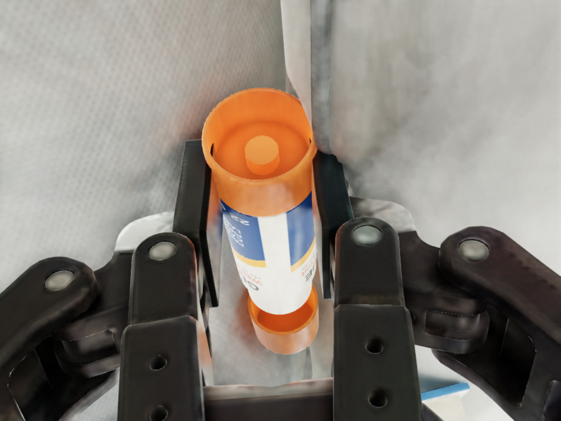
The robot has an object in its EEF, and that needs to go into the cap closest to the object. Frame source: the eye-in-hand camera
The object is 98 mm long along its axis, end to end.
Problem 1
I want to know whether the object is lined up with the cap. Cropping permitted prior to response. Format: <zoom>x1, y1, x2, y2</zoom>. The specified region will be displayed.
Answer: <zoom>100, 100, 400, 400</zoom>
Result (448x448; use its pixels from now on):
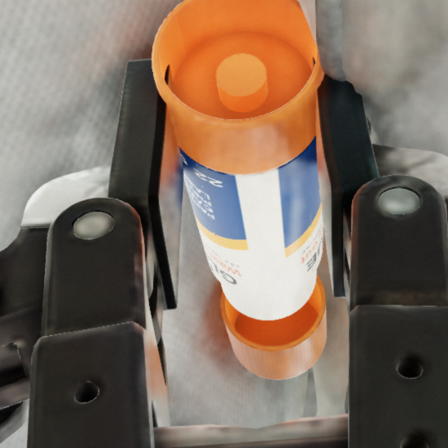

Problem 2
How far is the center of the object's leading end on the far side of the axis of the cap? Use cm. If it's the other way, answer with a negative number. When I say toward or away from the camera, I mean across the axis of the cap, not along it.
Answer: 0.16

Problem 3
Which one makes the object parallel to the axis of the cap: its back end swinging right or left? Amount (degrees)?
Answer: Left, 1 degree

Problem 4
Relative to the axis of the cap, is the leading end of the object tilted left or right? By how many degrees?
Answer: Left, 1 degree

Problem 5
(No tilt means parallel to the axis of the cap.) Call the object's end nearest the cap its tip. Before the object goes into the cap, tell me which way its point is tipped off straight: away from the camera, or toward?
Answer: Away
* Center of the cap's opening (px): (272, 300)
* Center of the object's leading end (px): (268, 273)
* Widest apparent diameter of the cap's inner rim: 96 px
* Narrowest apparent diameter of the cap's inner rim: 89 px
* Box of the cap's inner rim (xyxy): [225, 256, 321, 346]
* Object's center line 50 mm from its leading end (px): (256, 185)
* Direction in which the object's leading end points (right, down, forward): [0.05, 0.45, 0.89]
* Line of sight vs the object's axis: 20 degrees
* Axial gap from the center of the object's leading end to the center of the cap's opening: 1.27 cm
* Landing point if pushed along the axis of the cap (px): (271, 294)
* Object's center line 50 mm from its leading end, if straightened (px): (250, 169)
